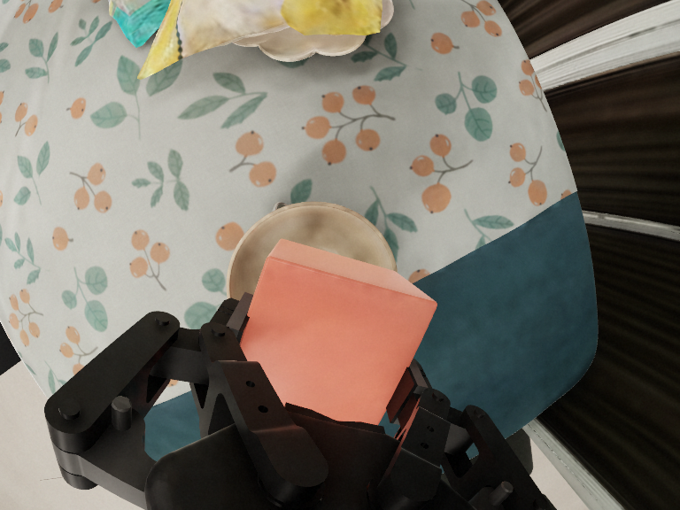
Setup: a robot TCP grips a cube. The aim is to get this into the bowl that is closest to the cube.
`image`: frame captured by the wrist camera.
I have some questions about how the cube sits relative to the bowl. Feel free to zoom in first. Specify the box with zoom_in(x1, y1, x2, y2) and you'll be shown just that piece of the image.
zoom_in(120, 110, 480, 470)
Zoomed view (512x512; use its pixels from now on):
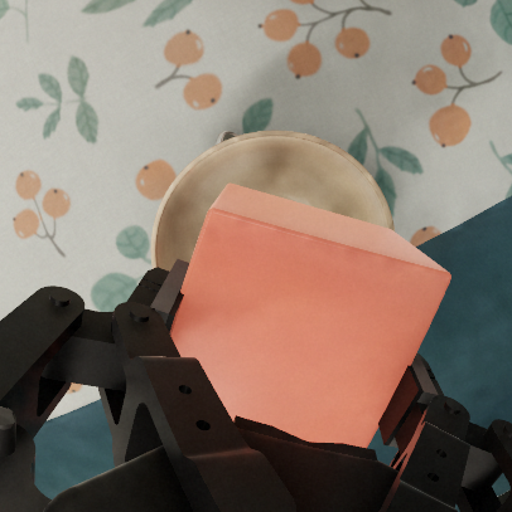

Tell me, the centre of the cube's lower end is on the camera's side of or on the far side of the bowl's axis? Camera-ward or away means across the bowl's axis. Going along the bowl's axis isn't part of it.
far side

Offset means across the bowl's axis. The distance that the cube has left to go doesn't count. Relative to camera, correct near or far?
Near

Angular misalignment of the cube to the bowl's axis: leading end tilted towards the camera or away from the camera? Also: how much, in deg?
away, 1.7°

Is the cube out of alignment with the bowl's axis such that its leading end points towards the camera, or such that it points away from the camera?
away
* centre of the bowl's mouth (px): x=275, y=257
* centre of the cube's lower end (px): x=280, y=287
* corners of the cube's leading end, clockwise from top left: x=232, y=170, x=392, y=230, x=324, y=385, x=174, y=338
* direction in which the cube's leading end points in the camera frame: [-0.11, -0.15, 0.98]
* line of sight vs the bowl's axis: 16.8°
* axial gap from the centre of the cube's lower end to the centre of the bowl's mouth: 23.9 mm
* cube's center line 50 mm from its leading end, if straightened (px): x=289, y=340
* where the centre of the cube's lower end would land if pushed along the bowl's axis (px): x=277, y=269
